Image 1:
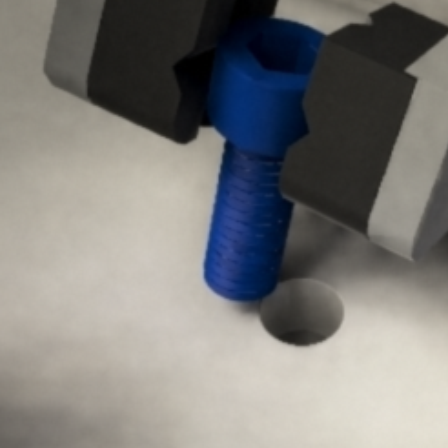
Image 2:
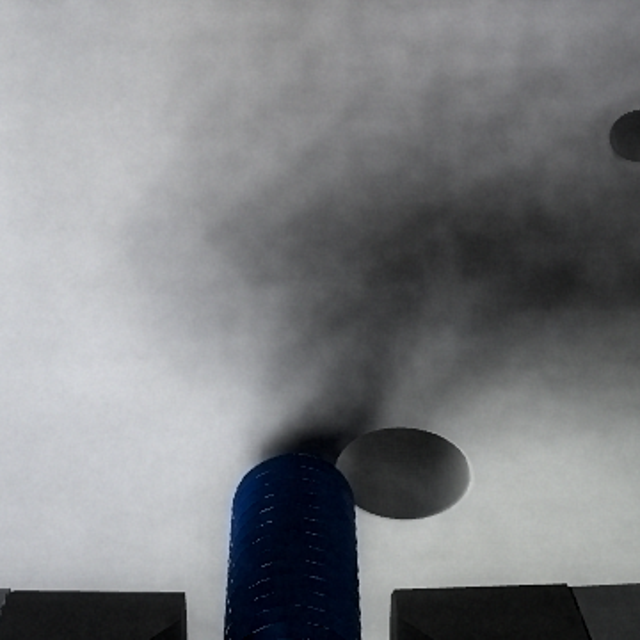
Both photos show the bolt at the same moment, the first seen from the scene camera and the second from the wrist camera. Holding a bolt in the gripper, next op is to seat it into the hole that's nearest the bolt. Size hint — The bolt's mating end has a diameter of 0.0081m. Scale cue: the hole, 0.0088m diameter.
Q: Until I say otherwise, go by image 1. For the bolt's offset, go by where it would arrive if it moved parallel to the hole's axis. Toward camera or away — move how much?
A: 3.2 mm toward the camera.

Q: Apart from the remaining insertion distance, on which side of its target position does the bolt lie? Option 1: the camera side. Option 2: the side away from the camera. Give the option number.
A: 2

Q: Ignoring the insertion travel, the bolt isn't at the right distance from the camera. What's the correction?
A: Bring it closer to the camera.

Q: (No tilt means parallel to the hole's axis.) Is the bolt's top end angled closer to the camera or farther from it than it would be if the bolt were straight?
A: It's angled farther from the camera.

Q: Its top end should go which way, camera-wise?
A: Toward the camera.

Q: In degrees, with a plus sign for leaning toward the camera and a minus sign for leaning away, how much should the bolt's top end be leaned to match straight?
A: +11°

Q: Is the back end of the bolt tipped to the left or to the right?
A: right

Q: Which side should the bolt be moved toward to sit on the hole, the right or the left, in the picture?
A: right
